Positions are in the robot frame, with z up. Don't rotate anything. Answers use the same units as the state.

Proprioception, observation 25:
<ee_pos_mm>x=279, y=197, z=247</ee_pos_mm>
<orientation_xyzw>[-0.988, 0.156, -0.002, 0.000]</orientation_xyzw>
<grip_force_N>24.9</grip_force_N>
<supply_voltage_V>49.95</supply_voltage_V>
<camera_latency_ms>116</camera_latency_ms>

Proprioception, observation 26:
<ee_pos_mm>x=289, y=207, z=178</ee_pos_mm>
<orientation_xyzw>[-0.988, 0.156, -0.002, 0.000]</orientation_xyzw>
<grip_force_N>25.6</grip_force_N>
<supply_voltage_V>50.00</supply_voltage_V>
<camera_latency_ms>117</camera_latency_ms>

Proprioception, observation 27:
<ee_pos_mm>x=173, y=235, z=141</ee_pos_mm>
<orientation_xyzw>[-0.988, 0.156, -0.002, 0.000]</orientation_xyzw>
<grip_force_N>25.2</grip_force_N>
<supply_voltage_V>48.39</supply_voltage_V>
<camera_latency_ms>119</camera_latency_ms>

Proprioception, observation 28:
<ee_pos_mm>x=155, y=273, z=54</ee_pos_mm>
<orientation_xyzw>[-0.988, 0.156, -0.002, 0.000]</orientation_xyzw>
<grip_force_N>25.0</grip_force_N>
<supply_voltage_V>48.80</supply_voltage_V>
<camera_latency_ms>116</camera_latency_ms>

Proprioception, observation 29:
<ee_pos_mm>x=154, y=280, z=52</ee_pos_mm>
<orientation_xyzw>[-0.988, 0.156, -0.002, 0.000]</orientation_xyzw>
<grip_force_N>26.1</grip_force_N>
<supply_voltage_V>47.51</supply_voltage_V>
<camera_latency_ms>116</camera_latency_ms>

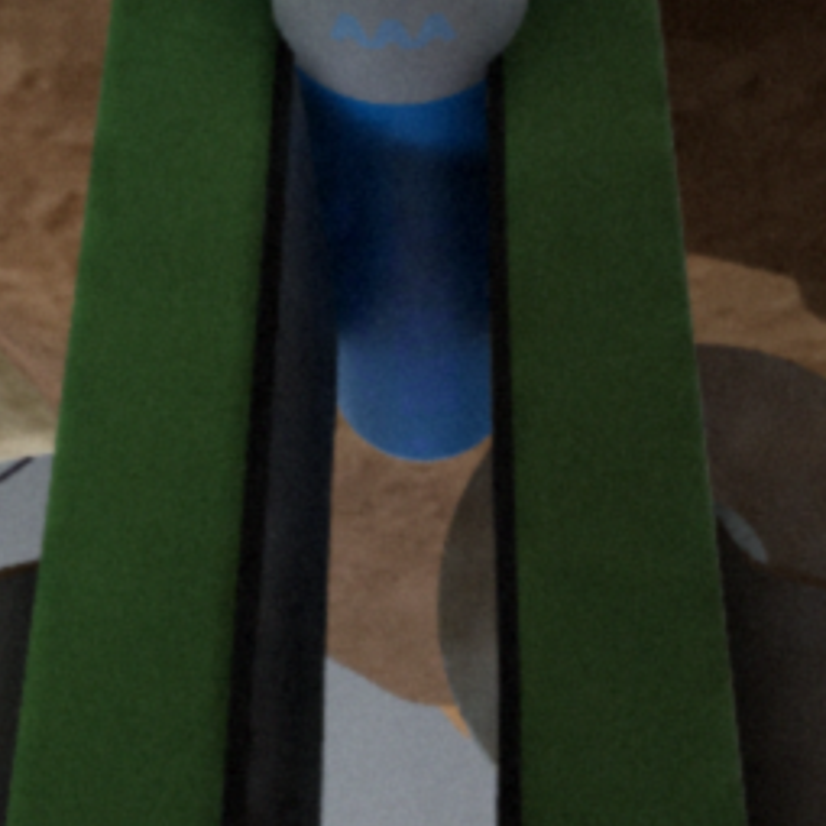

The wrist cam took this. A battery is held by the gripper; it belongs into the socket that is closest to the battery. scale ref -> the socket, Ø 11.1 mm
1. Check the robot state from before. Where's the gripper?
x=154, y=280, z=52
